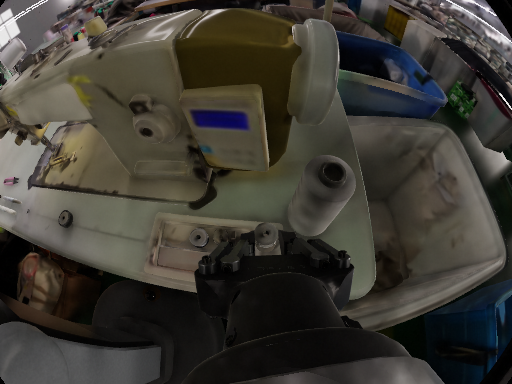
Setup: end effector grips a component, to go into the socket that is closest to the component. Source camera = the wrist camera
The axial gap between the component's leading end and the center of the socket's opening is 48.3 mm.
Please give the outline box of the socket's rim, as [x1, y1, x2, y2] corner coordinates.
[254, 232, 275, 252]
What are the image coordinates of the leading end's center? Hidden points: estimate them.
(265, 236)
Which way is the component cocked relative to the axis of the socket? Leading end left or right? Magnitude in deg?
Unclear from this view: probably between 9° left and 20° right. I'd look again from closer, or from another side.
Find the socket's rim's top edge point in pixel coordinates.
(265, 232)
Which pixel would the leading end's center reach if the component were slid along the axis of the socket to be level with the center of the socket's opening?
(263, 246)
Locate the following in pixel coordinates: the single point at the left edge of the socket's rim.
(254, 242)
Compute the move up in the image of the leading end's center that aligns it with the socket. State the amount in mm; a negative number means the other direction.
5.9
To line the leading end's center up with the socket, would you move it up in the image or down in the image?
up
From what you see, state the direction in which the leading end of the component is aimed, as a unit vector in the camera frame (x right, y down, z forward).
[0.01, 0.49, 0.87]
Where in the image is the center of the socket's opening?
(265, 242)
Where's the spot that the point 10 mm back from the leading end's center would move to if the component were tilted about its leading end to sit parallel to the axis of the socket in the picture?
(266, 234)
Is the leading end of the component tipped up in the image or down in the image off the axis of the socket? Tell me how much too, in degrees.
Can't tell exactly from this view: somewhere between 6° up and 25° down. I'd look again from closer, or from another side.
